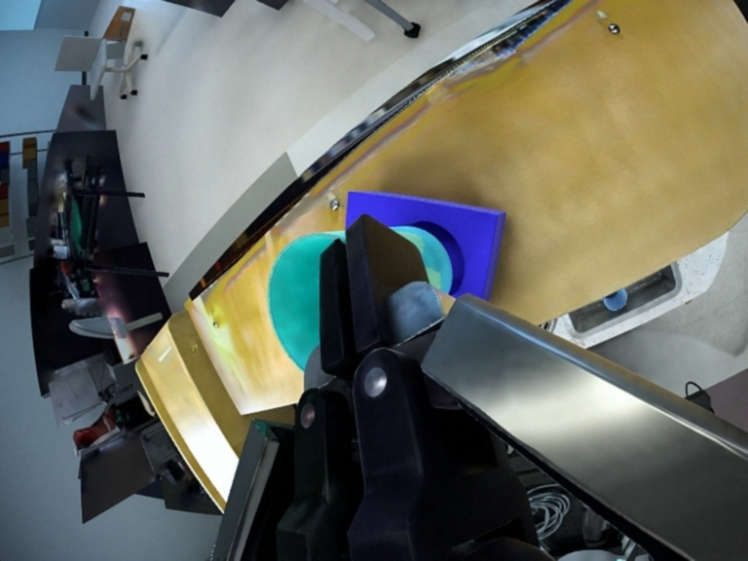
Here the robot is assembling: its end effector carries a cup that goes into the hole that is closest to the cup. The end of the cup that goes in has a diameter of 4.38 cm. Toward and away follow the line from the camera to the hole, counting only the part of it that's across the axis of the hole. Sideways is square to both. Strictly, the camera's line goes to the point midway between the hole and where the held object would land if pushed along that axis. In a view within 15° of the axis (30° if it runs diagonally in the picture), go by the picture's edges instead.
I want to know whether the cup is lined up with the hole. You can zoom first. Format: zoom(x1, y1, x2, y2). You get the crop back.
zoom(330, 200, 510, 380)
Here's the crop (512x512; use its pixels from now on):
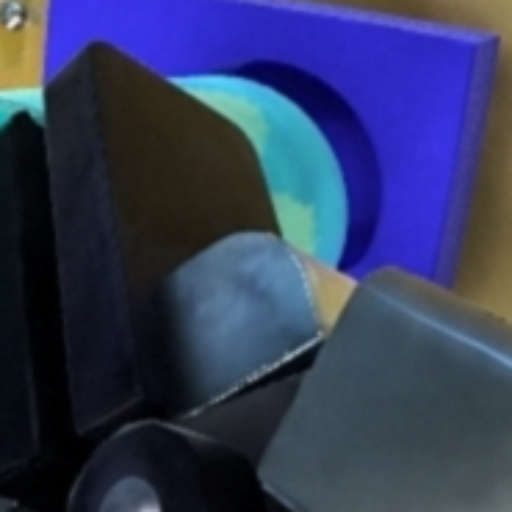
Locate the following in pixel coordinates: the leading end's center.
(225, 205)
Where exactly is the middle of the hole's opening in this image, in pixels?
(260, 186)
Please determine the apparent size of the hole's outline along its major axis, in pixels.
250 px
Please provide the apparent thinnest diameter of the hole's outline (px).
226 px
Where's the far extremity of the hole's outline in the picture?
(164, 236)
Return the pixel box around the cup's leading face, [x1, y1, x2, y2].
[113, 75, 349, 329]
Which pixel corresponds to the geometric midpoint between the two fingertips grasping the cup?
(102, 129)
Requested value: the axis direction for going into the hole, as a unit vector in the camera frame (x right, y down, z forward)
[0.49, -0.23, 0.84]
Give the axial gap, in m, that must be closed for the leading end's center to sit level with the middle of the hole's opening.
0.0241 m
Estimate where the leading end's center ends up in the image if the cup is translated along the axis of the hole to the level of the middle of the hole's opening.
(276, 178)
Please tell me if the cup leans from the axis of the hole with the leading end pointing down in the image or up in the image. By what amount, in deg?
0°
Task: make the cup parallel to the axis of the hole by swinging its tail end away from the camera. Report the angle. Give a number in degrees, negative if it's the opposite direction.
0
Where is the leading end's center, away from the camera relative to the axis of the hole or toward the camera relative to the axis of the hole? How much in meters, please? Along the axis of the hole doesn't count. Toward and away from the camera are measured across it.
Toward, 0.0037 m
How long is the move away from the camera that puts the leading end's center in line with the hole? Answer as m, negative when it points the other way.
+0.0037
